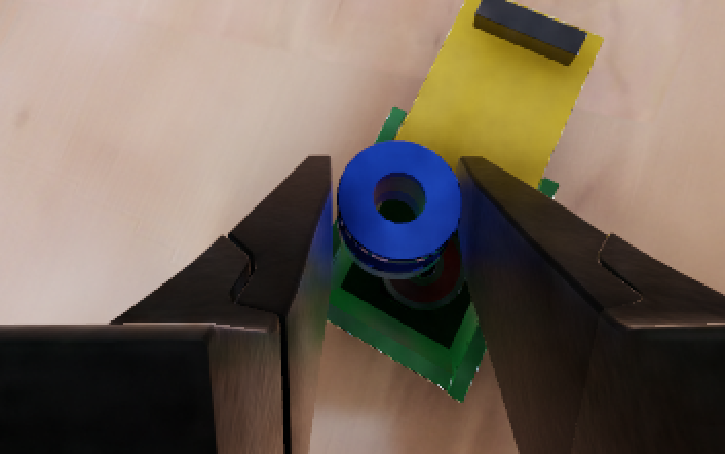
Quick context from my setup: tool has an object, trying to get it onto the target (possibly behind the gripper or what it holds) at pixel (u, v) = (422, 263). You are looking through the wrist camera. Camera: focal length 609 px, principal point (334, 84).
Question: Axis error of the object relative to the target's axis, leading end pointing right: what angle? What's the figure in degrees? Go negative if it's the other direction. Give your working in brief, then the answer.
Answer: Leading end at (393, 222)
10 mm back along its center line: (397, 204)
If it were straight, that would be at (389, 219)
The difference has a component of 8.3 px right
At about 6.11 px/mm, that's 8.3 / 6.11 = 1.4 mm
Its rear end leans asin(1.4 / 10) = 8° that way, so its leading end points left
Answer: -8
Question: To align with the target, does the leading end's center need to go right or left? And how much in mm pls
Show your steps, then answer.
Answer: Leading end at (393, 222), target at (422, 263)
Gap along the axis ≈ 25.7 mm
Pushed straight on, it lands at (401, 228)
Its miss has a component of 20.2 px left
Scale that way ≈ 4.64 px/mm
Offset = 20.2 / 4.64 = 4.4 mm
Answer: Right, 4.4 mm
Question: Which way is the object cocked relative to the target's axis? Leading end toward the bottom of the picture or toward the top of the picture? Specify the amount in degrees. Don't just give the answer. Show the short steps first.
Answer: Leading end at (393, 222)
10 mm back along its center line: (397, 204)
If it were straight, that would be at (389, 219)
The difference has a component of 14.4 px toward the top of the picture
At about 6.22 px/mm, that's 14.4 / 6.22 = 2.3 mm
Its rear end leans asin(2.3 / 10) = 13° that way, so its leading end points toward the bottom of the picture
Answer: Down, 13 deg
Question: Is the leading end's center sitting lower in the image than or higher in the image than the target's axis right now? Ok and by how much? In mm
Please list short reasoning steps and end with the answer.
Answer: Leading end at (393, 222), target at (422, 263)
Gap along the axis ≈ 25.7 mm
Pushed straight on, it lands at (401, 228)
Its miss has a component of 35.1 px toward the top of the picture
Scale that way ≈ 4.77 px/mm
Offset = 35.1 / 4.77 = 7.4 mm
Answer: Higher, 7.4 mm
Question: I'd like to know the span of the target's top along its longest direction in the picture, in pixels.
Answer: 94 px
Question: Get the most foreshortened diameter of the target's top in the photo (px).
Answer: 88 px
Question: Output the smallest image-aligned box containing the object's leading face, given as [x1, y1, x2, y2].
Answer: [337, 169, 449, 279]
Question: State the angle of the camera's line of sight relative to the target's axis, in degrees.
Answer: 1 deg
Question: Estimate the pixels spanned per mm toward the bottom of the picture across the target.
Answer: 4.9
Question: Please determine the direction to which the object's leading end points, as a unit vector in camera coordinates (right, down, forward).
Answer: [0.02, 0.49, 0.87]
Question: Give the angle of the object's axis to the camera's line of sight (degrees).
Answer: 17 deg
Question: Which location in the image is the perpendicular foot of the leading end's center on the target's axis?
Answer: (419, 265)
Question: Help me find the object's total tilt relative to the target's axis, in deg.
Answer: 16 deg
